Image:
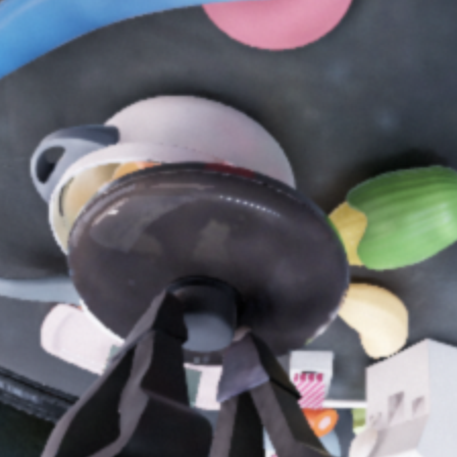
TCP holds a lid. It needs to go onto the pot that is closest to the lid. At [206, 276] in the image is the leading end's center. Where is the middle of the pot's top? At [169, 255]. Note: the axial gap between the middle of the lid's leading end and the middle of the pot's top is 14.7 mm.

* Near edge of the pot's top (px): [187, 166]
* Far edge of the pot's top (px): [158, 312]
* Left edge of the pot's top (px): [48, 218]
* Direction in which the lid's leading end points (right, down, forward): [0.03, -0.45, 0.89]
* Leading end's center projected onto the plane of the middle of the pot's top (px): [212, 248]
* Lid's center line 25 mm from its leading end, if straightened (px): [195, 330]
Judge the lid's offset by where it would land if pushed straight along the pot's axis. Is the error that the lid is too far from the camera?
No
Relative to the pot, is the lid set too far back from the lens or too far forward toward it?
Too far forward toward the lens, 13.4 mm.
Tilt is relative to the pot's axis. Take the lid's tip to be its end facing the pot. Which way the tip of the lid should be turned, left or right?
It should be turned to the right.
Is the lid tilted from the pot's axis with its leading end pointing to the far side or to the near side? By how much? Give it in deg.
Far side, 11°
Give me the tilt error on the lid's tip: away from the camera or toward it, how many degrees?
Away from the camera, 11°
